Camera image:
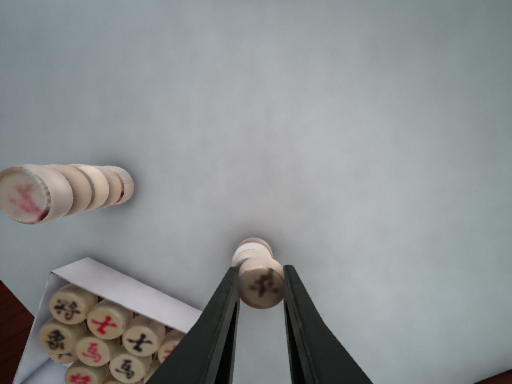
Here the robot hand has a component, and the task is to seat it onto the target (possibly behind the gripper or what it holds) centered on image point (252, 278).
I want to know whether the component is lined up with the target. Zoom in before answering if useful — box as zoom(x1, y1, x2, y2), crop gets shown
zoom(220, 220, 320, 320)
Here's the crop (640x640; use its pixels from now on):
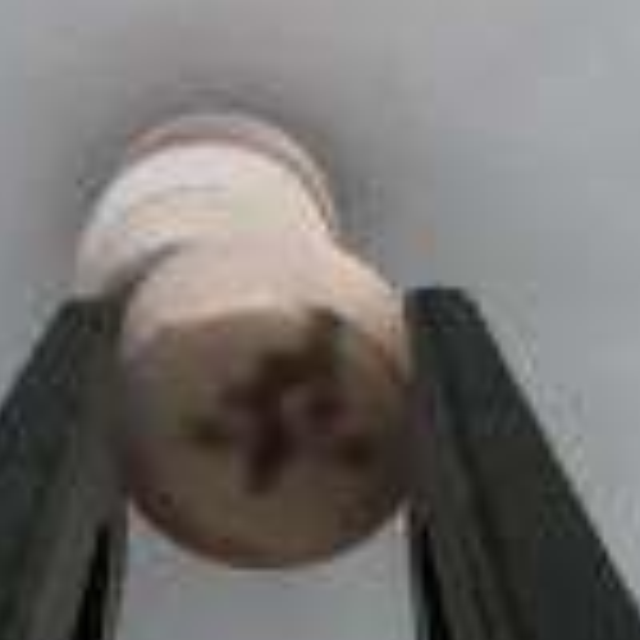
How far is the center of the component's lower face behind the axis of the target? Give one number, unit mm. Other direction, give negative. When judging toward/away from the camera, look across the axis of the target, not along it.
-3.0
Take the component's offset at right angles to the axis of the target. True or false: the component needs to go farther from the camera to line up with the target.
True
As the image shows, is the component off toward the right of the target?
Yes
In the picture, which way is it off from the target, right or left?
right
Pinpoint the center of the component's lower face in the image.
[265, 357]
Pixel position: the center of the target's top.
[209, 372]
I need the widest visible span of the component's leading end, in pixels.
299
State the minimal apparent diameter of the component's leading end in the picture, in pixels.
261
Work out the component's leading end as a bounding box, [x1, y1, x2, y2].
[116, 222, 414, 484]
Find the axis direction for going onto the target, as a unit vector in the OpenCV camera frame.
[0.03, -0.17, 0.99]
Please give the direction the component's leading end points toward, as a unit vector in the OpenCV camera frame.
[0.04, -0.21, 0.98]
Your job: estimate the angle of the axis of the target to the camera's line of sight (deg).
36
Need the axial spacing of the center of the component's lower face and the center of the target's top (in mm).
1.8
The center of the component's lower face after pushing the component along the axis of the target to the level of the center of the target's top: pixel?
[265, 344]
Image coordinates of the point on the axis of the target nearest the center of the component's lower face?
[208, 385]
